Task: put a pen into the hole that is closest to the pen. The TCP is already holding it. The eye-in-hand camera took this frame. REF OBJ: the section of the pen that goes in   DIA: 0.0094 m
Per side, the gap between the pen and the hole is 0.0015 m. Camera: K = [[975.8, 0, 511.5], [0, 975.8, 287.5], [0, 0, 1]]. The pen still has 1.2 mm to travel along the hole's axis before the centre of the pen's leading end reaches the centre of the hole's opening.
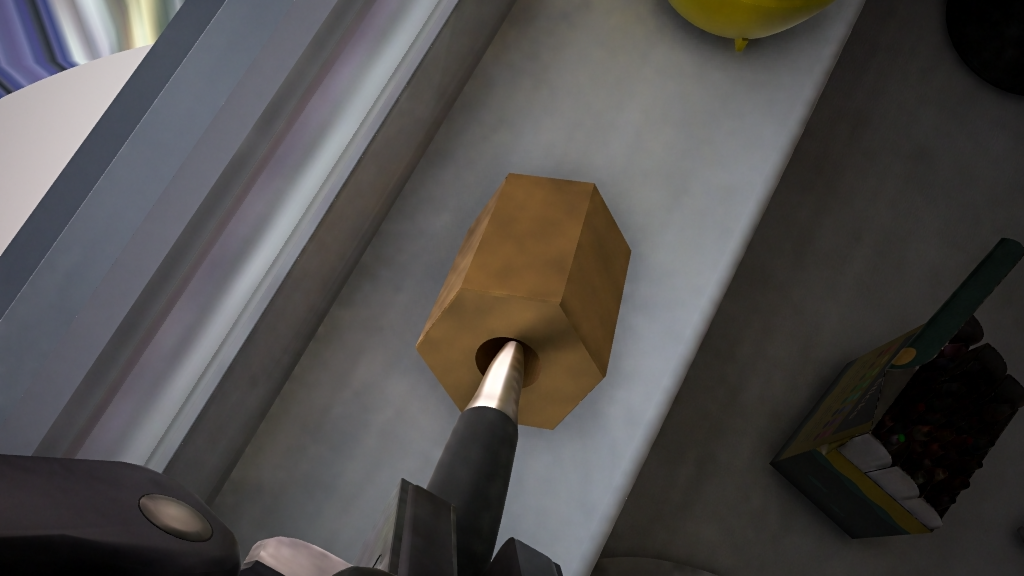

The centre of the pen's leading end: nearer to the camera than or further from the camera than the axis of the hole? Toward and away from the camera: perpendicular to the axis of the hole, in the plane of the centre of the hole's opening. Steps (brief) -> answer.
Leading end at (513, 348), hole at (508, 363)
Gap along the axis ≈ 1.2 mm
Pushed straight in, it lands at (515, 344)
Its miss has a component of 20.3 px nearer to the camera
Scale that way ≈ 4.12 px/mm
Offset = 20.3 / 4.12 = 4.9 mm
So: Nearer
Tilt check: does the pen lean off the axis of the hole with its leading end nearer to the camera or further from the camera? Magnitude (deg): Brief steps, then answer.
Leading end at (513, 348)
30 mm back along its center line: (478, 457)
If it were straight, that would be at (472, 473)
The difference has a component of 15.4 px nearer to the camera
At about 4.37 px/mm, that's 15.4 / 4.37 = 3.5 mm
Its rear end leans asin(3.5 / 30) = 7° that way, so its leading end points further from the camera
So: Further, 7°
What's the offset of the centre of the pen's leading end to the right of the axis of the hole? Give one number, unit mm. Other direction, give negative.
0.1
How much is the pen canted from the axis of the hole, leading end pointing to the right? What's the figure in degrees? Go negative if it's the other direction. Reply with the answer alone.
0
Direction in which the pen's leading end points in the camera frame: [0.18, -0.50, 0.85]
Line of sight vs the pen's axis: 35°
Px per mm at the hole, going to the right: 5.5
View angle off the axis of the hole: 43°
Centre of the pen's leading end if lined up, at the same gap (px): (506, 367)
